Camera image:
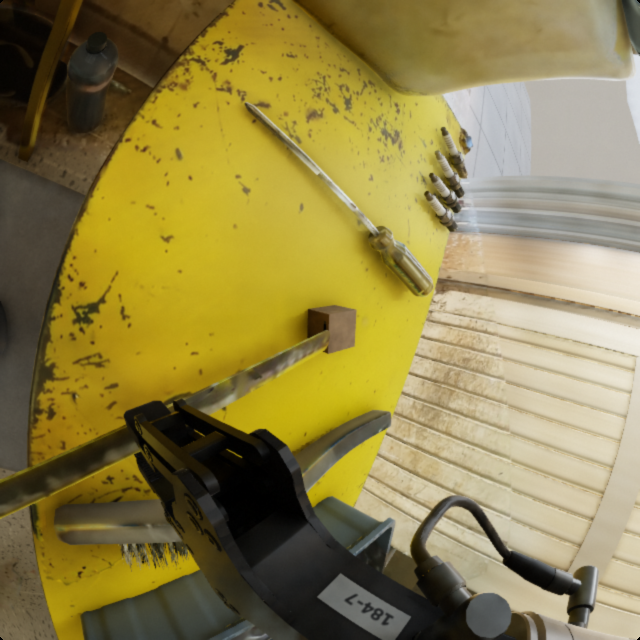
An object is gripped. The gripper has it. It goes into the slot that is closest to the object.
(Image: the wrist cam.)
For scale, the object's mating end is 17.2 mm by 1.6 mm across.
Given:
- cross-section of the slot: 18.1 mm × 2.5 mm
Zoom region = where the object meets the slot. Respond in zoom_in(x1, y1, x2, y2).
zoom_in(230, 270, 360, 400)
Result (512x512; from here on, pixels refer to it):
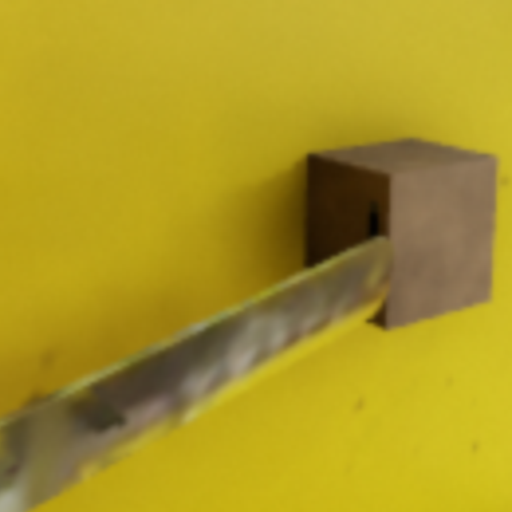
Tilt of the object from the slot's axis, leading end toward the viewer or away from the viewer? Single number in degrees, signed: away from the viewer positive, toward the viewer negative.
13
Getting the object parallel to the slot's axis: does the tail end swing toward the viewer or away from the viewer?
Away
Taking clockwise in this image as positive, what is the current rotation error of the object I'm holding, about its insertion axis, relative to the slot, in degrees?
+11°
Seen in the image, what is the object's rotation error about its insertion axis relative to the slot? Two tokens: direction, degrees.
clockwise 11
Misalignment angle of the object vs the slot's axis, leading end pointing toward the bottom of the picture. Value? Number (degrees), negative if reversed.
-8
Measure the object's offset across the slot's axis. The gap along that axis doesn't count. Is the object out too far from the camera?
No
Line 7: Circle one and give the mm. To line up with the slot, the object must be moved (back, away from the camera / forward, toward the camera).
Back, away from the camera, 6.4 mm
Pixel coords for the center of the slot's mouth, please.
(372, 256)
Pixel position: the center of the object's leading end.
(389, 269)
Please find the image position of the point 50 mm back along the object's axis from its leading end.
(225, 354)
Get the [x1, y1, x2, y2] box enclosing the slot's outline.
[367, 211, 378, 301]
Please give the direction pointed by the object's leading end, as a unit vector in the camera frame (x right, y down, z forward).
[0.55, -0.23, 0.80]
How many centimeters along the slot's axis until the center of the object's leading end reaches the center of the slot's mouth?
0.22 cm
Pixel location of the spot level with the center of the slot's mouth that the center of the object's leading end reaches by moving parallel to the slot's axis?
(397, 267)
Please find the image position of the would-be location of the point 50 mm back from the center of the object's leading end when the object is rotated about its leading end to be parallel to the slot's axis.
(172, 320)
